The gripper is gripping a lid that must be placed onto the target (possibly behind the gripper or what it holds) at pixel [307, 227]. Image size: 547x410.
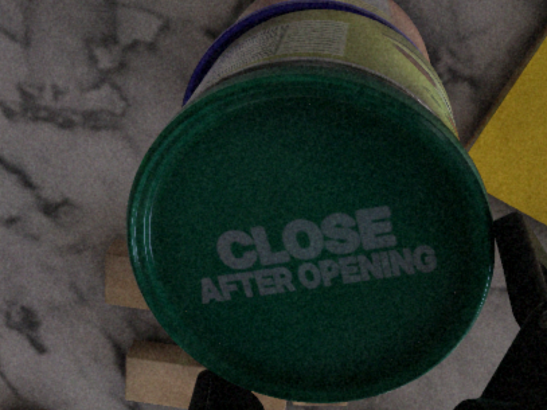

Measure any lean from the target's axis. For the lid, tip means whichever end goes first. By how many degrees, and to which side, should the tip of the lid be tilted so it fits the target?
3° to the left
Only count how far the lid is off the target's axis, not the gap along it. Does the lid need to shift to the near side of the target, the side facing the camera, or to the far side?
far
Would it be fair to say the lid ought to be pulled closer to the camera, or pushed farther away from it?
pushed
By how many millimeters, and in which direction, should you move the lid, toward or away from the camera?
1 mm away from the camera
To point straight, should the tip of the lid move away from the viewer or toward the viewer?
away
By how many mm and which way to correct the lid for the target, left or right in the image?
1 mm left
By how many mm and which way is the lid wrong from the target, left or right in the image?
1 mm right
